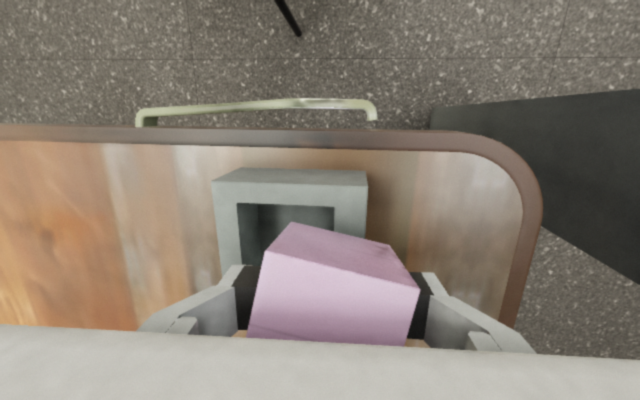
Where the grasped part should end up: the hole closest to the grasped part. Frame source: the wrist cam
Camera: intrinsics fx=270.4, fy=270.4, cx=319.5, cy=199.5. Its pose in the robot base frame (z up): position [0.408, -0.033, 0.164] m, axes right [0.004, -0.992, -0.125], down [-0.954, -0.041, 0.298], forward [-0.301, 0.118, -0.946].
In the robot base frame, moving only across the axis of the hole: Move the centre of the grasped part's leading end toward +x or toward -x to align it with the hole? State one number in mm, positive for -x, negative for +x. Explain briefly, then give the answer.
Move to the right ≈ -25.5 mm, along [-0.29, -0.96, 0.00]
Move away from the viewer ≈ -2.8 mm, along [-0.96, 0.29, 0.00]
x: -25.5 × -0.29 + -2.8 × -0.96 = 10.1 mm
=> -10.1

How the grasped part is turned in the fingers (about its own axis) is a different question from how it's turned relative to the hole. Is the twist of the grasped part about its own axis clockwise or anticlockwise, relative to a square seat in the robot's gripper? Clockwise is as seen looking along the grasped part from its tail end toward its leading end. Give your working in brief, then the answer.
Across its leading end, its midline runs from (280, 268) to (377, 292)
Square in the fingers, that would run from (279, 278) to (378, 282)
So it's rolled about 12° clockwise
=> clockwise

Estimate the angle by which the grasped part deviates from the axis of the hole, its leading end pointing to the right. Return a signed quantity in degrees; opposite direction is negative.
0

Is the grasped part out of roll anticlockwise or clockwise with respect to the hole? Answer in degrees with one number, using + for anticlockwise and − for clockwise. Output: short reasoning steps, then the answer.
Across its leading end, its midline runs from (280, 268) to (377, 292)
Matched to the hole, that would run from (279, 278) to (378, 282)
So it's rolled about 12° clockwise
=> -12

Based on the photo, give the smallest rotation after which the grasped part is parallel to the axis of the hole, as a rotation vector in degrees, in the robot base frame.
[-4, -11, 0]

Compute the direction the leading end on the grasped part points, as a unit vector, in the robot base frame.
[-0.20, 0.07, -0.98]

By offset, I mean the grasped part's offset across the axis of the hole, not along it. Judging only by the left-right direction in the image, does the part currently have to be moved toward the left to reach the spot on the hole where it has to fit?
Yes

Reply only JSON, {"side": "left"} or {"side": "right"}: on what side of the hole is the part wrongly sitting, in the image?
{"side": "right"}

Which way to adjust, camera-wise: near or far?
Near.

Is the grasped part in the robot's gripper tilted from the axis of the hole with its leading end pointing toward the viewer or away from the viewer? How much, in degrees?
away, 12°

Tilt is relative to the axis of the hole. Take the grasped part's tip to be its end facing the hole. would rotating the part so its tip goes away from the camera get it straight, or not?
no

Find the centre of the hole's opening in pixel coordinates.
(285, 250)

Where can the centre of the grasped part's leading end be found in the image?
(328, 280)

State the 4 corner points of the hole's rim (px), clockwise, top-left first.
(236, 202), (334, 206), (332, 294), (244, 287)

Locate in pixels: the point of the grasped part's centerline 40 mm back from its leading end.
(325, 326)

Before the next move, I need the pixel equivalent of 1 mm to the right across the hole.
1.9

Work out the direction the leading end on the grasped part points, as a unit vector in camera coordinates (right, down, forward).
[0.06, -0.10, 0.99]

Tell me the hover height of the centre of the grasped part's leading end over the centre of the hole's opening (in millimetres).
9.8 mm

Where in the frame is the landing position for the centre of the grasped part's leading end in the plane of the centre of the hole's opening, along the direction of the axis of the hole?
(330, 269)

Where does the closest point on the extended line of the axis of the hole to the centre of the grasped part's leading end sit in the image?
(281, 259)

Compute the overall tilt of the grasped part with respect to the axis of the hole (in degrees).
12°

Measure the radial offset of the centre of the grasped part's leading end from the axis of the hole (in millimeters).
25.6 mm
